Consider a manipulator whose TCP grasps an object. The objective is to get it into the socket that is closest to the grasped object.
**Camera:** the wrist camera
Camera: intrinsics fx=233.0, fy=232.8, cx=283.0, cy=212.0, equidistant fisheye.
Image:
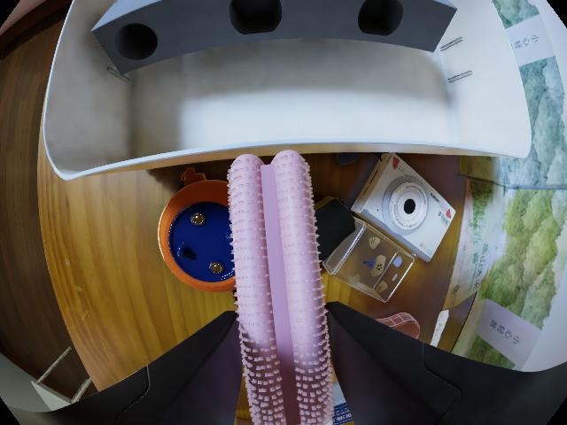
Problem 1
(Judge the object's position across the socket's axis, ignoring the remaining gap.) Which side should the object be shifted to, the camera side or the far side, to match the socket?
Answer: The camera side, 3.6 mm.
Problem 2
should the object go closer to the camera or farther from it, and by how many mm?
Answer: closer to the camera, 3.6 mm
